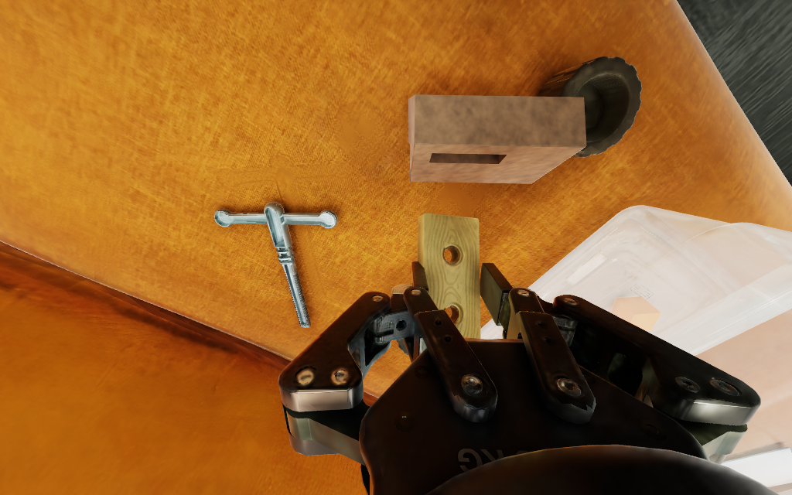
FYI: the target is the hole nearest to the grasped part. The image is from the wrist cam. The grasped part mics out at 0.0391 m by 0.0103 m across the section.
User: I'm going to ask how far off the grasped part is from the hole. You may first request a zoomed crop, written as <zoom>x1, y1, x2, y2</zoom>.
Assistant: <zoom>320, 80, 600, 360</zoom>
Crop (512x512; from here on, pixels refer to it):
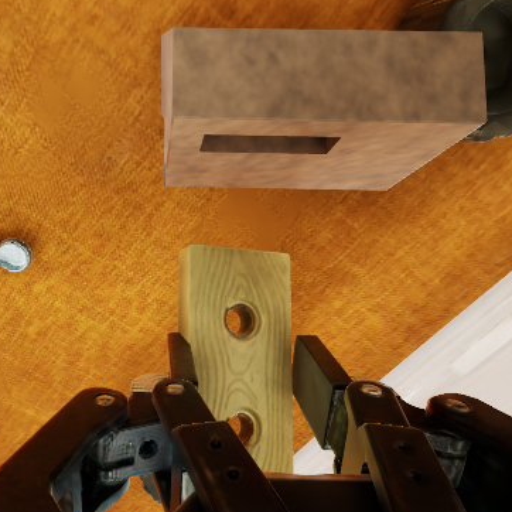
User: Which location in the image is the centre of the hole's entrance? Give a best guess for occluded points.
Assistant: (267, 144)
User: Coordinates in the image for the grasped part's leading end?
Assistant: (234, 251)
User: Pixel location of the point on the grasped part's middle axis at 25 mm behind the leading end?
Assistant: (234, 321)
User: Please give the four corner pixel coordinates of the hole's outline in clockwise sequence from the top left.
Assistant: (204, 134), (342, 136), (326, 154), (199, 151)
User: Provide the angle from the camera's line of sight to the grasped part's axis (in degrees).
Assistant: 76
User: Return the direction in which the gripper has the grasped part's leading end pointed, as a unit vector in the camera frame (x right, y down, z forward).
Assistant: [0.02, -0.99, 0.12]
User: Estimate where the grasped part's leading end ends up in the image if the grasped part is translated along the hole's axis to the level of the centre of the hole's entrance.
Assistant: (234, 175)
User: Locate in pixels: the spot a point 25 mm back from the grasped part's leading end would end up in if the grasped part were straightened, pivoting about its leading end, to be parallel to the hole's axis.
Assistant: (234, 321)
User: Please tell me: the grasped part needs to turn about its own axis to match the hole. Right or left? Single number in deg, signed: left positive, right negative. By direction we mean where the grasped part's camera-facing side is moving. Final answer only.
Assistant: 17
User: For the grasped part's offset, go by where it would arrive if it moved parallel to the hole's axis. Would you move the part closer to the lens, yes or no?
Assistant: Yes
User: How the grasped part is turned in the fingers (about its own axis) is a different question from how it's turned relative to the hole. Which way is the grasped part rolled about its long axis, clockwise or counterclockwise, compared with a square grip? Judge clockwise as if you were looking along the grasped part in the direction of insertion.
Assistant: clockwise
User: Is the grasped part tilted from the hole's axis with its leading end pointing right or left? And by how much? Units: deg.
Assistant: 0°
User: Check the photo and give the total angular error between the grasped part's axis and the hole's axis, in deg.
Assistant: 1
